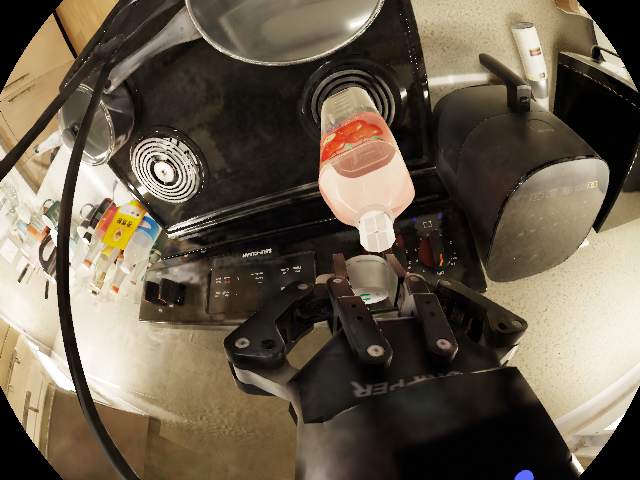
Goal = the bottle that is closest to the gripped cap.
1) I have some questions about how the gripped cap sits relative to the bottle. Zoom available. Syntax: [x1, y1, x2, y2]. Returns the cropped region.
[300, 190, 430, 320]
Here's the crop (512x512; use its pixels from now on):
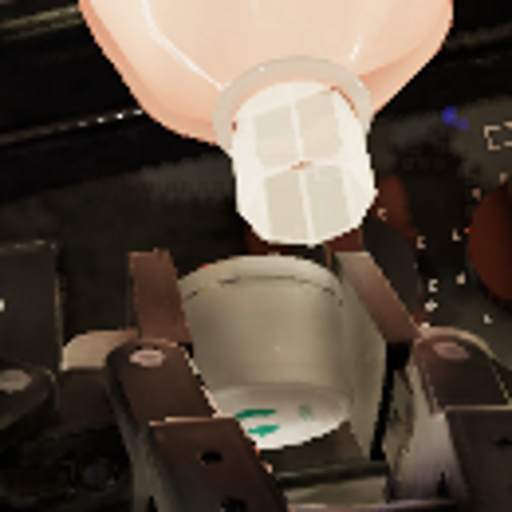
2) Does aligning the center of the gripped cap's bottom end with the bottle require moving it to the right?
Yes
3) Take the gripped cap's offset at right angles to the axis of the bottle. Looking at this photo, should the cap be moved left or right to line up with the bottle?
It should be moved right.
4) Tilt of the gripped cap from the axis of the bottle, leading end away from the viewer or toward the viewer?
Toward
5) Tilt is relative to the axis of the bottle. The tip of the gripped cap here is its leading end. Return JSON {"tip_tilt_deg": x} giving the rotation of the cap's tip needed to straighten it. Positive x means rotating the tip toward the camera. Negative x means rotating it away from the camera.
{"tip_tilt_deg": -6}
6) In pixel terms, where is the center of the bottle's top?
(307, 203)
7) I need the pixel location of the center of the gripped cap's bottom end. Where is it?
(253, 299)
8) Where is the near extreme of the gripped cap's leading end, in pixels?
(244, 254)
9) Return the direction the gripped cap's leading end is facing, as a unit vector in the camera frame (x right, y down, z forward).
[0.00, -0.82, 0.58]
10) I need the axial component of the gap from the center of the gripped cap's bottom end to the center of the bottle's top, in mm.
20.1
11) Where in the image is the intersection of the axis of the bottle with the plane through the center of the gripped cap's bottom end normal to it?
(321, 290)
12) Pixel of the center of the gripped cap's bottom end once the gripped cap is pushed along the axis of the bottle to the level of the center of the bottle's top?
(244, 212)
